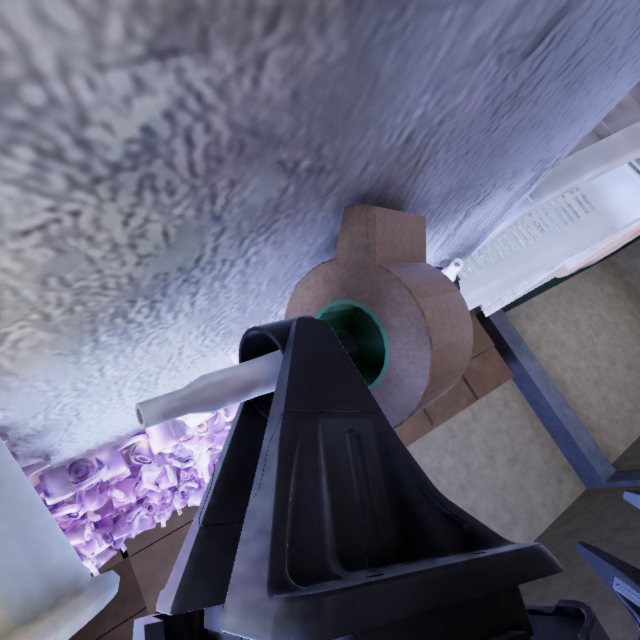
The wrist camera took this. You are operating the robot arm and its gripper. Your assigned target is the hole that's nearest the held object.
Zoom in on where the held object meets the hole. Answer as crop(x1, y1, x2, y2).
crop(100, 200, 470, 570)
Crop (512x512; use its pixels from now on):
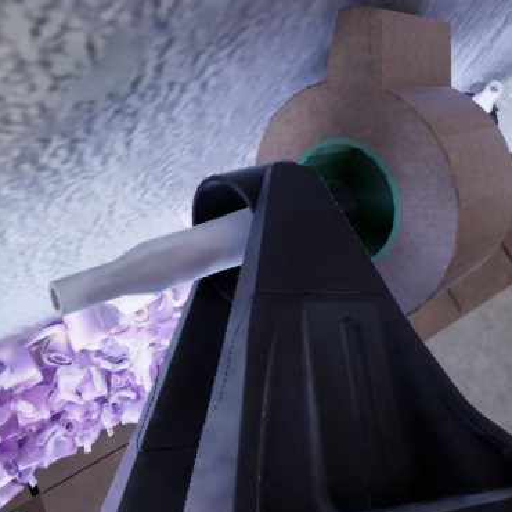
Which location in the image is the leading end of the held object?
[337, 204]
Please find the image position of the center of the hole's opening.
[341, 204]
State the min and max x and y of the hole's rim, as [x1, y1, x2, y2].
[294, 143, 393, 263]
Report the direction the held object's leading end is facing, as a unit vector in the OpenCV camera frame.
[0.74, -0.19, 0.64]
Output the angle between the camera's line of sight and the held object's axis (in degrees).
48.0 degrees
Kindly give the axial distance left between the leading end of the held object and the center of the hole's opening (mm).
1.6 mm
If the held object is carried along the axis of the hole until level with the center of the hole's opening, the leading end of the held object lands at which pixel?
[341, 203]
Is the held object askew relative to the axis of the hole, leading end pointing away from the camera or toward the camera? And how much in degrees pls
Toward, 11.0 degrees
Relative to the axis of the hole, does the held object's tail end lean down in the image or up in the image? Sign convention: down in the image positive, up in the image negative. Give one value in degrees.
1.0
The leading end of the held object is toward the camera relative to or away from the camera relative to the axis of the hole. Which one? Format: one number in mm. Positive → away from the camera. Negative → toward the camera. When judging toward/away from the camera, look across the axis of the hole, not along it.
-0.1
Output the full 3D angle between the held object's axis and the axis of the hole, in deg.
11.1 degrees
